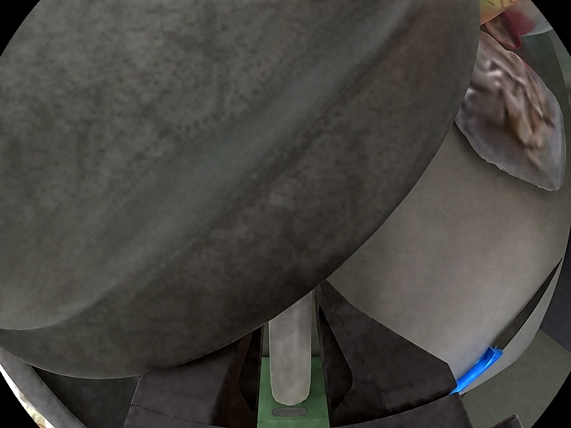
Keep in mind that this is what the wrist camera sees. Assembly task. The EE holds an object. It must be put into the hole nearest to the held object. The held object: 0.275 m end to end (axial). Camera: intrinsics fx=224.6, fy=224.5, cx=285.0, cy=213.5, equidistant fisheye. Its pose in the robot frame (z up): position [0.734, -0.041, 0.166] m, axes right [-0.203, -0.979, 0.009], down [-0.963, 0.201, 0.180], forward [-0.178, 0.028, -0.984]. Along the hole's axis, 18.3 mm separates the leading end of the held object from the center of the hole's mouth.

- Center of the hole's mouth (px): (289, 411)
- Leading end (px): (290, 401)
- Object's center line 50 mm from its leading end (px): (290, 360)
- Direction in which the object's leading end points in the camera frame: [0.02, 0.98, 0.19]
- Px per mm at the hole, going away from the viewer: 1.0
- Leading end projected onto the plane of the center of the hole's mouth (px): (289, 412)
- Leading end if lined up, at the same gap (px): (291, 401)
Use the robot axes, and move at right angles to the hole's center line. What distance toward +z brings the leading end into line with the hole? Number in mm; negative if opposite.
0
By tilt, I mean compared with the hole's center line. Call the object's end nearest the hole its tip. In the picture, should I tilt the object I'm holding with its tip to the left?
Yes
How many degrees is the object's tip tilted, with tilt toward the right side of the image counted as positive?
3°
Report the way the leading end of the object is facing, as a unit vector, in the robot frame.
[-0.98, 0.18, -0.01]
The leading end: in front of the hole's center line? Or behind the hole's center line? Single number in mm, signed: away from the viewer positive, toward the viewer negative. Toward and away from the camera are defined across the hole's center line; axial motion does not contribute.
0
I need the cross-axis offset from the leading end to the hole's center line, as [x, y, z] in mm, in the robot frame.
[0.0, -0.2, -0.2]
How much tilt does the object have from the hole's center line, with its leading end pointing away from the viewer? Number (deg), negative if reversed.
1
